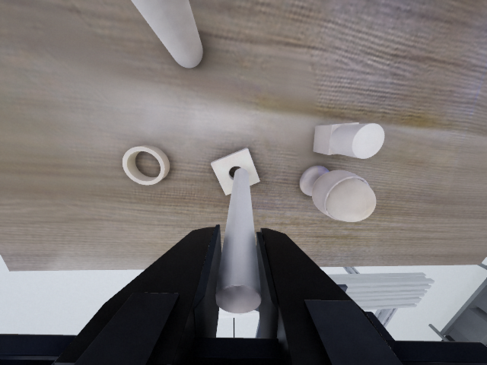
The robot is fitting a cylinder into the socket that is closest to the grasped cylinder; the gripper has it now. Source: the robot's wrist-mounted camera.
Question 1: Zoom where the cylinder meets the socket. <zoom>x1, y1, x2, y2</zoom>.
<zoom>200, 130, 300, 230</zoom>
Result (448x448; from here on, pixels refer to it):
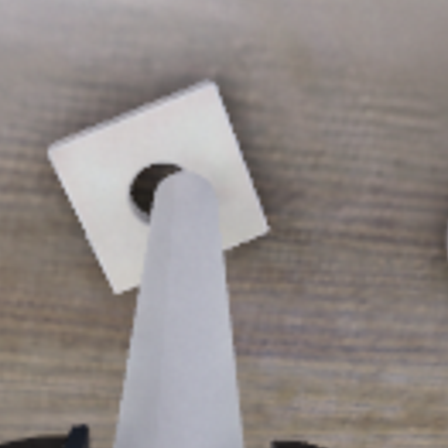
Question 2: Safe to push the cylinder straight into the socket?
Not yet. Swing the cylinder's rear end 7° to the right and 2° toward the viewer, pivoting on its leading end. Move the cylinder 5.1 mm to the left and 2.1 mm away from the viewer. Then slide it straight in.
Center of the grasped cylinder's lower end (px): (185, 201)
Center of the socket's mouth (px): (162, 195)
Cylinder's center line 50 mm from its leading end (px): (179, 305)
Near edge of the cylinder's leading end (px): (177, 171)
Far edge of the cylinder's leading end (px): (193, 229)
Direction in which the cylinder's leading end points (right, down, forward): [0.01, -0.39, 0.92]
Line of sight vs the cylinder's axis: 20°
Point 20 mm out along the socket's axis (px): (167, 218)
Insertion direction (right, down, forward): [-0.11, -0.33, 0.94]
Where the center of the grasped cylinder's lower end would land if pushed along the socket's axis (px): (179, 182)
